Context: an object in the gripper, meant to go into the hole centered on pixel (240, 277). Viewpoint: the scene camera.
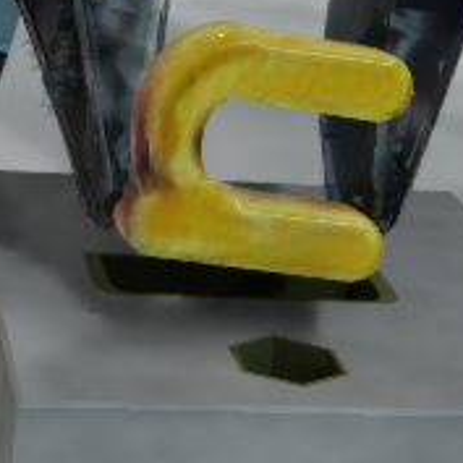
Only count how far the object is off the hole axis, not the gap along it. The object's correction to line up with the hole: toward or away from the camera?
Away
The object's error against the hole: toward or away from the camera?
Toward
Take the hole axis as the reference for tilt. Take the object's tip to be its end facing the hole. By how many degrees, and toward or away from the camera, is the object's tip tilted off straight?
9 degrees, toward the camera.
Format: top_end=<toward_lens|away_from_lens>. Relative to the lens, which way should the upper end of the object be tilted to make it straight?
top_end=toward_lens
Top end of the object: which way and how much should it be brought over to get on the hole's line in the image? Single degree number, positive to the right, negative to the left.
-3°
